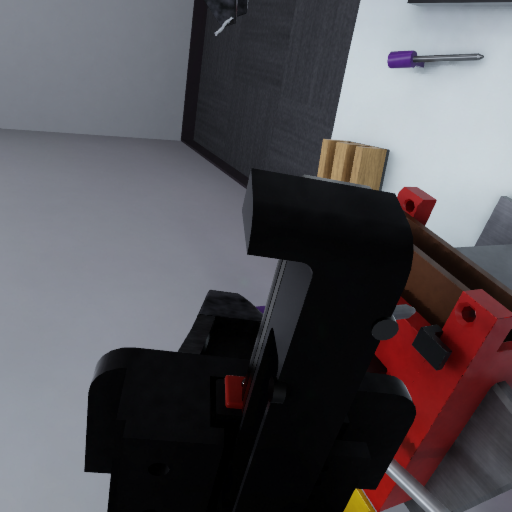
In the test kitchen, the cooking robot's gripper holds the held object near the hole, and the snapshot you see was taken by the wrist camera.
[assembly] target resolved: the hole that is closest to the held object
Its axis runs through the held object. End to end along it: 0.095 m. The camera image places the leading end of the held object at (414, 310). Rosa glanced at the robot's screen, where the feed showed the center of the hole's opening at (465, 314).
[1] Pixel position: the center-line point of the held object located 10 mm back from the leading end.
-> (396, 312)

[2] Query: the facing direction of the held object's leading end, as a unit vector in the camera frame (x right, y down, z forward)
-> [0.89, -0.04, 0.45]

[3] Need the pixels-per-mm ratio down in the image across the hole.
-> 2.2

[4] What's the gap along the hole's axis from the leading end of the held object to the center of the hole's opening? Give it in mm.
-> 33.8 mm

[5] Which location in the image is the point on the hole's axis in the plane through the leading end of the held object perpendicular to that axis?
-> (412, 323)

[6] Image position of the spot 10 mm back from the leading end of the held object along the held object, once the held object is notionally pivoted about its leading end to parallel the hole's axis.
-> (396, 312)

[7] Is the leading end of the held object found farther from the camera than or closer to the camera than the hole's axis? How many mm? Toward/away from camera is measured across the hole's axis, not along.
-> Closer, 2.4 mm

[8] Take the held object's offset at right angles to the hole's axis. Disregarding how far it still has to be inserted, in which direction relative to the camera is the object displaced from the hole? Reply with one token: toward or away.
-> toward
